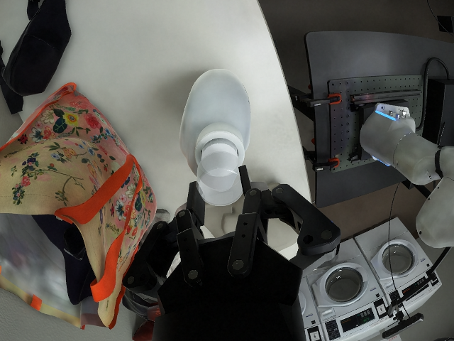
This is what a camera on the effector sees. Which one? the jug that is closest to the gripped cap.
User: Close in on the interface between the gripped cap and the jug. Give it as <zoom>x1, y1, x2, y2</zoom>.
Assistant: <zoom>170, 110, 270, 210</zoom>
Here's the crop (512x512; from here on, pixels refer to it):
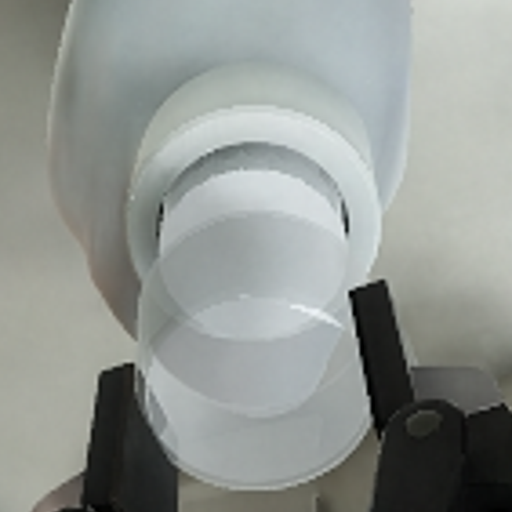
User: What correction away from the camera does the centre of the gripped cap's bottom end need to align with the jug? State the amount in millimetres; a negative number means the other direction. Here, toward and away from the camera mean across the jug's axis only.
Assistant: 0.1
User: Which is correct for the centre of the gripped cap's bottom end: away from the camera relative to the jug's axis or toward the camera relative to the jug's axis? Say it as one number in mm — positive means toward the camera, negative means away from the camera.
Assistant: 0.1
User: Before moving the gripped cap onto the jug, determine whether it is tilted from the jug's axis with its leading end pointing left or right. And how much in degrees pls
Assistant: 0 degrees
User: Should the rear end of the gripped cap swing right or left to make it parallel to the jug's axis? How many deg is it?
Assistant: 0 degrees
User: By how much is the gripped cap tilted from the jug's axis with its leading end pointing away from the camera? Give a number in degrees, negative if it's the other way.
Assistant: -3
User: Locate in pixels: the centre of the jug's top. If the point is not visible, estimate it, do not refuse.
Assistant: [252, 257]
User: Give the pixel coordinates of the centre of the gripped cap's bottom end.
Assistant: [255, 315]
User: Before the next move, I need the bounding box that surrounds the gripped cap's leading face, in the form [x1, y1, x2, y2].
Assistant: [138, 209, 372, 408]
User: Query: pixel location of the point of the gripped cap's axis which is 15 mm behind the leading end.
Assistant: [258, 361]
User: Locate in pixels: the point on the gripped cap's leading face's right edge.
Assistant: [375, 309]
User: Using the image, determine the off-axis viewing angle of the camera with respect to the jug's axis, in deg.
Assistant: 28 degrees
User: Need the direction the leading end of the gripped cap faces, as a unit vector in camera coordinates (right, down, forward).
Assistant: [-0.05, -0.55, 0.83]
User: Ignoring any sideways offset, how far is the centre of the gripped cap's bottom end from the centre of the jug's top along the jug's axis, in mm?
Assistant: 23.7 mm
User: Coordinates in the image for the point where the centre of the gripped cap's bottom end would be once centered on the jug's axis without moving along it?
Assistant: [255, 315]
